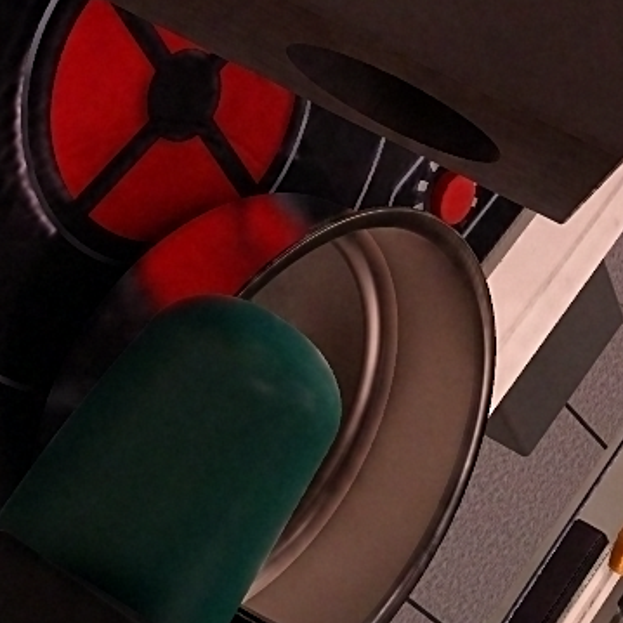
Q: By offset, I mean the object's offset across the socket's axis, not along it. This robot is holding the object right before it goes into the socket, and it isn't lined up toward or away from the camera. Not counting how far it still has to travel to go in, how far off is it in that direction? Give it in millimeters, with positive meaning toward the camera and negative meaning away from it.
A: +2 mm
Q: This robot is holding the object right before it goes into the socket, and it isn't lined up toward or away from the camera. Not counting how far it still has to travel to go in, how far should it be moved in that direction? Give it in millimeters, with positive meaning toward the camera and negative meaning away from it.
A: -2 mm
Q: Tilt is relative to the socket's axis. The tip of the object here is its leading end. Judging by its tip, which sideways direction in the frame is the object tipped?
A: Right
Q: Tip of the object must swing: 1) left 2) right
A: 1
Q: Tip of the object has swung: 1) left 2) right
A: 2
